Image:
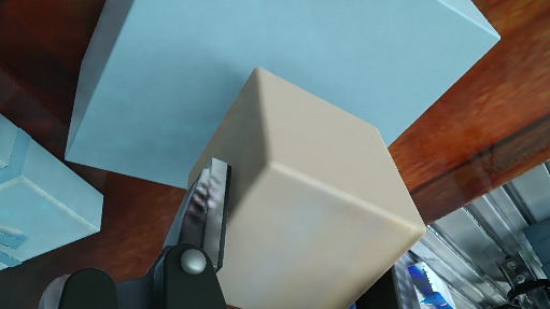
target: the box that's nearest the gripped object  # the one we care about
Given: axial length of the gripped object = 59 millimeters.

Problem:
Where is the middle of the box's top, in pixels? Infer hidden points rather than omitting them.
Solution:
[276, 101]

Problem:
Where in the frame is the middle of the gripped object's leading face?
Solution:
[281, 150]

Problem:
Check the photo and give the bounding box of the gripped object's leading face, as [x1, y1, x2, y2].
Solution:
[187, 63, 378, 219]

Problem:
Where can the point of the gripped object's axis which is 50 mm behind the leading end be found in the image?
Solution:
[297, 241]

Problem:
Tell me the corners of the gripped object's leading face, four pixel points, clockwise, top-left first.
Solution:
[255, 63], [378, 126], [301, 219], [187, 174]

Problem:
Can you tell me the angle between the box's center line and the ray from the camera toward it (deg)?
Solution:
43°

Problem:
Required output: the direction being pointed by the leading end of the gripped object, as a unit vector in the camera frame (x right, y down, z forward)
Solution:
[-0.09, -0.58, 0.81]

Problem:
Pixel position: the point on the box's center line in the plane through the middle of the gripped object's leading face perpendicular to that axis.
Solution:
[288, 151]

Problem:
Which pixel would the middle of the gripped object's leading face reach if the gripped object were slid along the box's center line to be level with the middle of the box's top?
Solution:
[270, 101]

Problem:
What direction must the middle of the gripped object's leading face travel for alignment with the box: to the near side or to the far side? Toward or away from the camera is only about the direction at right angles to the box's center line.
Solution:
far side

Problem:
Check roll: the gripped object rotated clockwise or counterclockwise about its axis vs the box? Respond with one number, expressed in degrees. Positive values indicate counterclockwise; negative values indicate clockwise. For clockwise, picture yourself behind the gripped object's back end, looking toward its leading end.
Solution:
-1

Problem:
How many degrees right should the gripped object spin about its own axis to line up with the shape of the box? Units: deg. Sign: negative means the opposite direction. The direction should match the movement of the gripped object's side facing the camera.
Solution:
-1

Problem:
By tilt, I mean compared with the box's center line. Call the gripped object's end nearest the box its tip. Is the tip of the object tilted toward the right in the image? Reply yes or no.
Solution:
yes

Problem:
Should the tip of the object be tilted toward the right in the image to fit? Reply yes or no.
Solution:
no

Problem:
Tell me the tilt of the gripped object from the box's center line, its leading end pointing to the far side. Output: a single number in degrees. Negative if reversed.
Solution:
13

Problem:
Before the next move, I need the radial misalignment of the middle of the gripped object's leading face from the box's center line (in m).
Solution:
0.0030 m
